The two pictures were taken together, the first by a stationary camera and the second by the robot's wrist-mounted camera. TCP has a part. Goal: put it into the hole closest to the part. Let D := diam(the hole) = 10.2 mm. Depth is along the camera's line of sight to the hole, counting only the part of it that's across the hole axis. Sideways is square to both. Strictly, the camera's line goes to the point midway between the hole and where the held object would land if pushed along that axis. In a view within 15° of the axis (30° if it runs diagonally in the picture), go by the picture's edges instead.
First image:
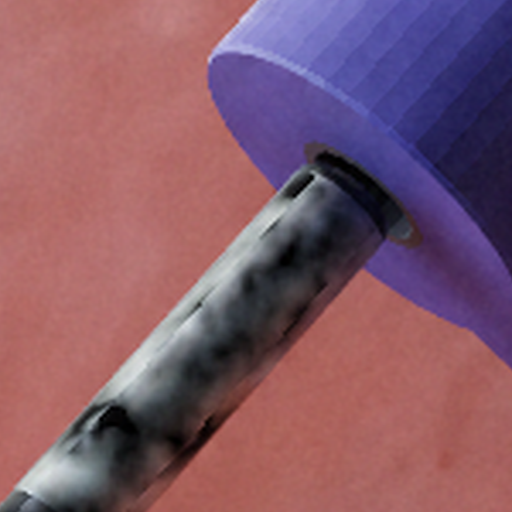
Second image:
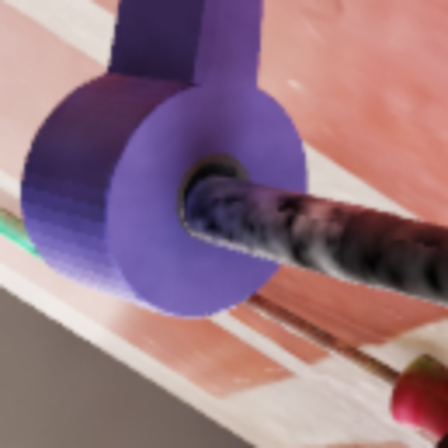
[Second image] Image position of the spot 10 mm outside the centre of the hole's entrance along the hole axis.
[253, 205]

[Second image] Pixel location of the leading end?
[206, 206]

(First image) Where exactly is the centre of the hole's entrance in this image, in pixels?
[363, 195]

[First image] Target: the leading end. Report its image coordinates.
[352, 194]

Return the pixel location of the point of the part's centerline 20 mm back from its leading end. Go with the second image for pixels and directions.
[286, 226]

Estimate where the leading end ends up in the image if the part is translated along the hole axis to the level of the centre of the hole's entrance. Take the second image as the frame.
[202, 205]

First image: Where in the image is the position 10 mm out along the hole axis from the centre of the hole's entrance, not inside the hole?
[286, 282]

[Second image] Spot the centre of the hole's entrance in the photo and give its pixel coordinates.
[214, 197]

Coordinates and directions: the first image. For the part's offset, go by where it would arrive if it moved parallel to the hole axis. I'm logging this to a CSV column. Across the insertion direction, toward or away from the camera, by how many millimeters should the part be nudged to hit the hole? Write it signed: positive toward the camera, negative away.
-2.1

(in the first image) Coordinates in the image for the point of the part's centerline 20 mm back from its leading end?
[196, 369]

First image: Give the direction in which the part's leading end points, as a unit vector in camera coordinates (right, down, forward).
[0.64, -0.71, 0.29]

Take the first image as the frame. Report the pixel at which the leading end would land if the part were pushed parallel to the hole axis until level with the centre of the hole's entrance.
[361, 183]

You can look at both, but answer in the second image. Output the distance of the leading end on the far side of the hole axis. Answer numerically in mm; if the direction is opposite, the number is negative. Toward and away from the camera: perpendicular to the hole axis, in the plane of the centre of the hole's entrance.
-1.6
